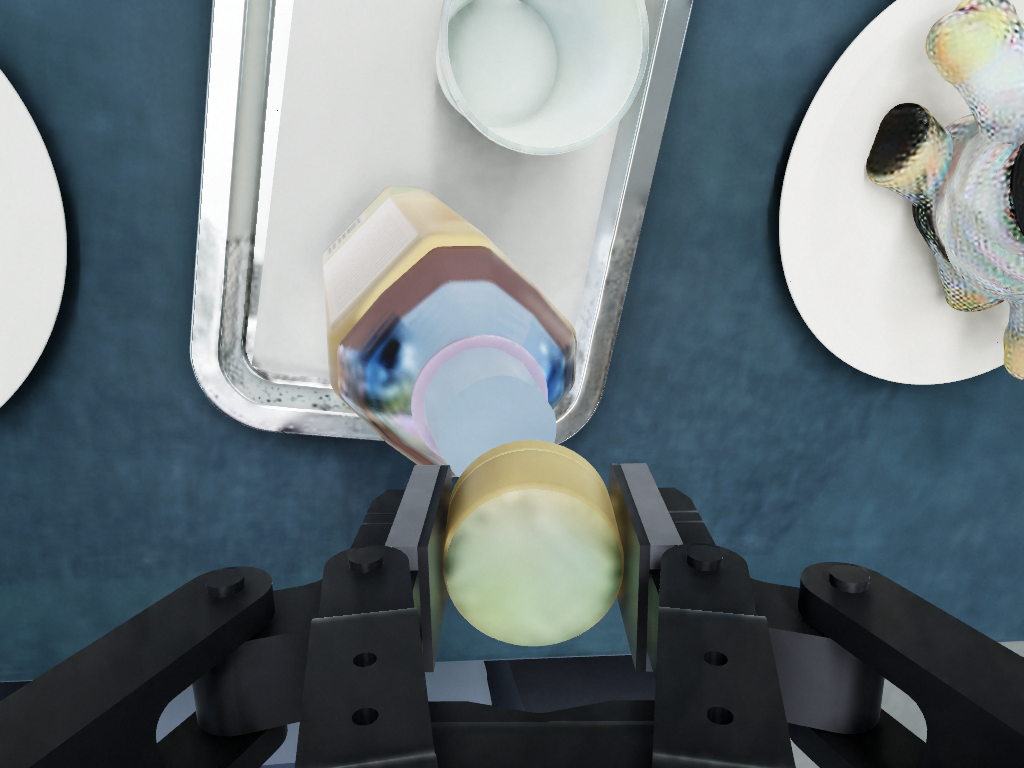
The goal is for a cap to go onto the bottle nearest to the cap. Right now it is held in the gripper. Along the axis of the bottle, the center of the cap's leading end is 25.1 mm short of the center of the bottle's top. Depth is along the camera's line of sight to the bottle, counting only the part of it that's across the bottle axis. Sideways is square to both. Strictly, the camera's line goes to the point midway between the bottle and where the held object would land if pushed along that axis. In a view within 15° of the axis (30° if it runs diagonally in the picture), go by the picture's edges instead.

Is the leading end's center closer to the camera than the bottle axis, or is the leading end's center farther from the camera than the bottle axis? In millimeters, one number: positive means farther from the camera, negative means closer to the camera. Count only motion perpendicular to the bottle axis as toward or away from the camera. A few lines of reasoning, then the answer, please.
Leading end at (529, 515), bottle at (498, 433)
Gap along the axis ≈ 25.1 mm
Pushed straight on, it lands at (503, 464)
Its miss has a component of 29.6 px farther from the camera
Scale that way ≈ 4.02 px/mm
Offset = 29.6 / 4.02 = 7.4 mm
Final answer: 7.4
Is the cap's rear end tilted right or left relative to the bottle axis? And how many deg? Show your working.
Leading end at (529, 515)
20 mm back along its center line: (532, 567)
If it were straight, that would be at (557, 569)
The difference has a component of 21.2 px left
At about 5.8 px/mm, that's 21.2 / 5.8 = 3.7 mm
Its rear end leans asin(3.7 / 20) = 11° that way, so its leading end points right
Final answer: Left, 11°
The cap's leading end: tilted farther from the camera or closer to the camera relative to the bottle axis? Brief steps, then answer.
Leading end at (529, 515)
20 mm back along its center line: (532, 567)
If it were straight, that would be at (557, 569)
The difference has a component of 11.6 px closer to the camera
At about 4.87 px/mm, that's 11.6 / 4.87 = 2.4 mm
Its rear end leans asin(2.4 / 20) = 7° that way, so its leading end points farther from the camera
Final answer: Farther
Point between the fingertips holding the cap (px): (531, 523)
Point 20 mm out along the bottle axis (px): (518, 470)
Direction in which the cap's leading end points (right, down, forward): [0.00, -0.29, 0.96]
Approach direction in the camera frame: [-0.22, -0.31, 0.93]
